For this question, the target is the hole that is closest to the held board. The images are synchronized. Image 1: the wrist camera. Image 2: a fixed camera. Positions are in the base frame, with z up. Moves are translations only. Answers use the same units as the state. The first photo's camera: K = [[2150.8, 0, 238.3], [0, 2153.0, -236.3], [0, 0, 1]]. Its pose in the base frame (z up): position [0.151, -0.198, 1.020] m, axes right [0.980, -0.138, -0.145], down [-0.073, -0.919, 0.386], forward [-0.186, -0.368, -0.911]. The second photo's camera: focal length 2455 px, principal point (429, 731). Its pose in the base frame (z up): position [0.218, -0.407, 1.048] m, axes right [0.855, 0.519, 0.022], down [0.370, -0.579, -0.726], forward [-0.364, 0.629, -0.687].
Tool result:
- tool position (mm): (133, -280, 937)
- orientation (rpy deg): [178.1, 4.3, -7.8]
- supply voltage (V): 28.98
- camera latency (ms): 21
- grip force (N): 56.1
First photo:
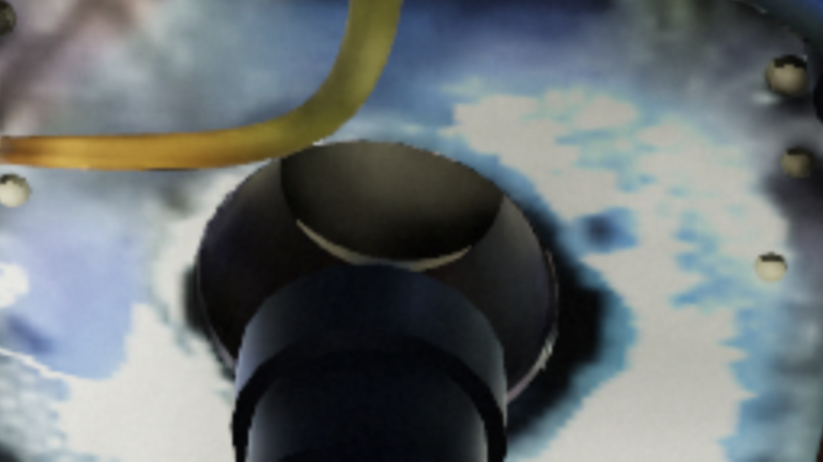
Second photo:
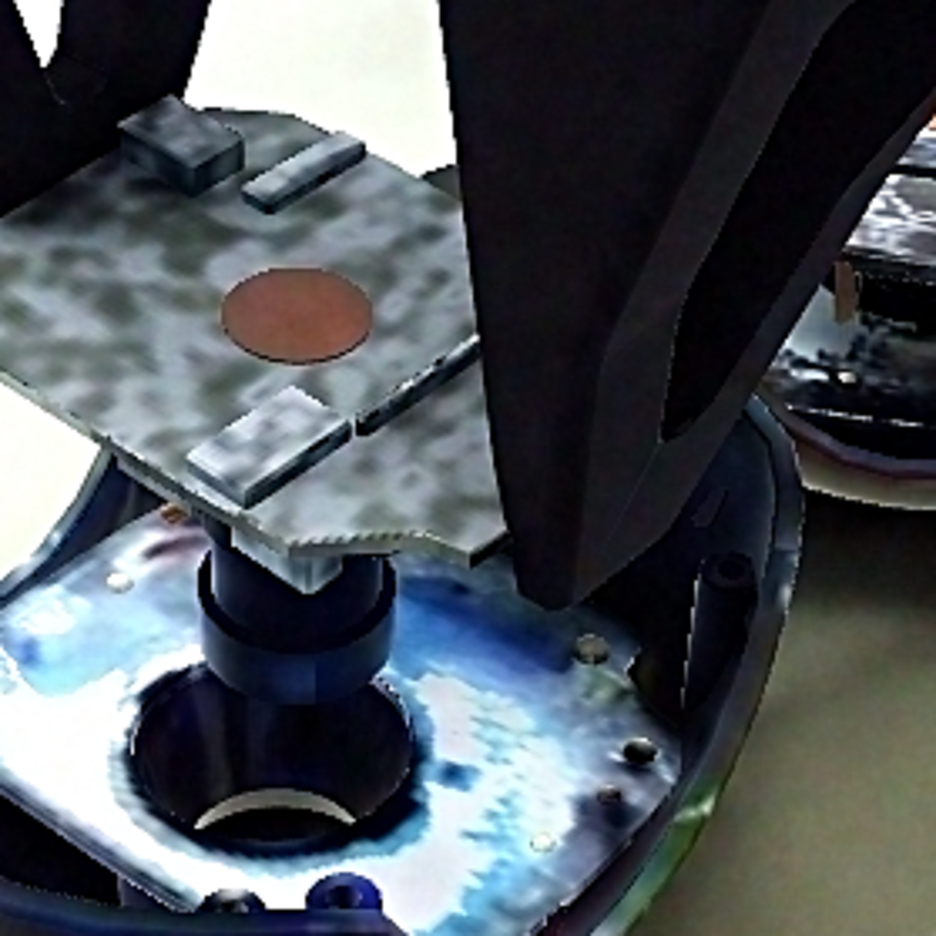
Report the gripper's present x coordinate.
133
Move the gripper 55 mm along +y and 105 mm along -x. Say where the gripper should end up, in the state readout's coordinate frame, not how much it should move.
(28, -225, 937)
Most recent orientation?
[178.1, 4.3, -7.8]
